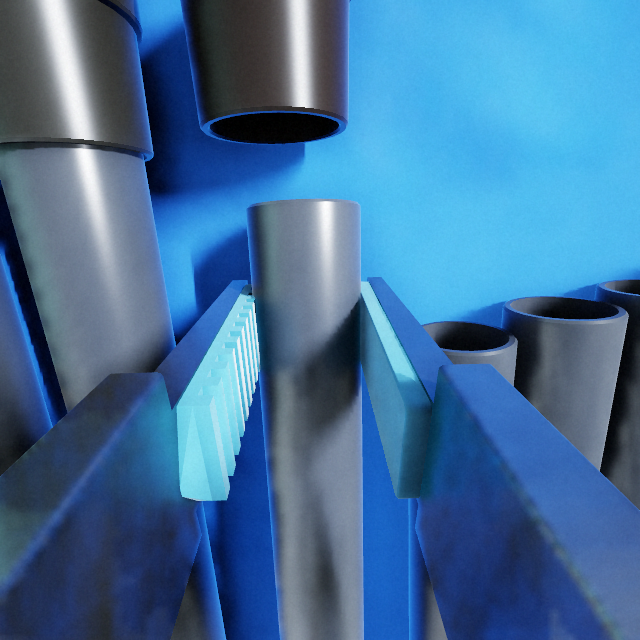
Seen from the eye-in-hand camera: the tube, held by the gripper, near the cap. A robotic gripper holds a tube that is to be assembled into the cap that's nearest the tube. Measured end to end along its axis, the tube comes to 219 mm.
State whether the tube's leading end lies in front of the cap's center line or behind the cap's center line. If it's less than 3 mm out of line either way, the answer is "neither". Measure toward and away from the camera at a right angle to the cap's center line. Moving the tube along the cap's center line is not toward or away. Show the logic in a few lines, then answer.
Leading end at [303, 205], cap at [275, 129]
Gap along the axis ≈ 14.7 mm
Pushed straight in, it lands at [299, 131]
Its miss has a component of 2.3 px away from the viewer
Scale that way ≈ 1.23 px/mm
Offset = 2.3 / 1.23 = 1.9 mm
Answer: neither
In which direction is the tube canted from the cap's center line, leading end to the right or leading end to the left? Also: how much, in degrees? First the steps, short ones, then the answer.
Leading end at [303, 205]
50 mm back along its center line: [312, 413]
If it were straight, that would be at [313, 406]
The difference has a component of 1.7 px to the left
At about 3.87 px/mm, that's 1.7 / 3.87 = 0.4 mm
Its tail end leans asin(0.4 / 50) = 0° that way
Answer: 0 degrees
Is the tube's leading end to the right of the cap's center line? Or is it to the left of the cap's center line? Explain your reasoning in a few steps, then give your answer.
Leading end at [303, 205], cap at [275, 129]
Gap along the axis ≈ 14.7 mm
Pushed straight in, it lands at [299, 131]
Its miss has a component of 23.7 px to the right
Scale that way ≈ 4.9 px/mm
Offset = 23.7 / 4.9 = 4.8 mm
Answer: right
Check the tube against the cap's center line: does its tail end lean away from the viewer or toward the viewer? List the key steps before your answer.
If it were straight, the tube would be seen about 88° from end-on
It's seen about 84° from end-on
Its tail end leans 88 - 84 = 4° toward the viewer, so its leading end points away from the viewer
Answer: toward
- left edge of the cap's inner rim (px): [210, 131]
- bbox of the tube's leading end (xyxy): [245, 198, 359, 211]
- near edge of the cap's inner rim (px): [271, 109]
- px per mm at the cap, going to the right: 5.0
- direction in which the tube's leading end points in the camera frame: [-0.03, -0.97, -0.22]
